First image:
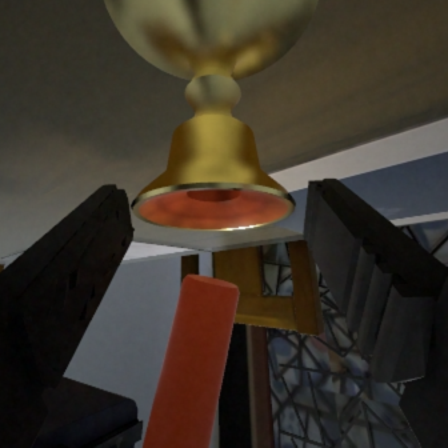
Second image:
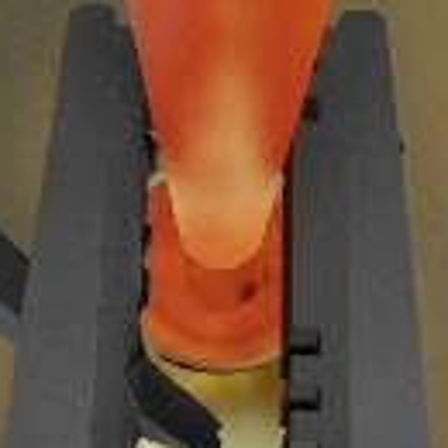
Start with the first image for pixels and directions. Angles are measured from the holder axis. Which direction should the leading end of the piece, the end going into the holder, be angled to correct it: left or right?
left

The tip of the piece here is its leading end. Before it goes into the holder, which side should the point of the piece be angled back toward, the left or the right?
It should be angled back toward the left.

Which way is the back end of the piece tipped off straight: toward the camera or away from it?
The back end is tipped away from the camera.

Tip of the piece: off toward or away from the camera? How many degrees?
Toward, 8°

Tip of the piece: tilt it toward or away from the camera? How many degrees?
Away, 8°
